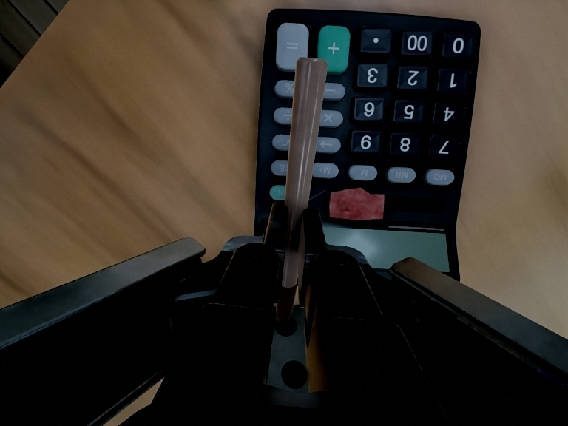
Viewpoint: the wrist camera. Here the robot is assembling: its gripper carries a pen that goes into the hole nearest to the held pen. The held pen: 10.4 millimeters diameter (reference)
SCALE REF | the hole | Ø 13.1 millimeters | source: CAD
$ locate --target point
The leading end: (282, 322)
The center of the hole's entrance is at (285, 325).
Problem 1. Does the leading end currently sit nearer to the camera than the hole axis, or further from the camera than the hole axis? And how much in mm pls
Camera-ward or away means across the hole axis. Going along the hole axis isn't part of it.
0.0 mm

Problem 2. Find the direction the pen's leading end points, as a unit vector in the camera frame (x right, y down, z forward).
[-0.07, 0.85, 0.52]

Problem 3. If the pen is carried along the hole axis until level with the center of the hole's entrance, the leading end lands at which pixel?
(282, 325)

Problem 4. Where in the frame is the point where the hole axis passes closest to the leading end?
(285, 323)
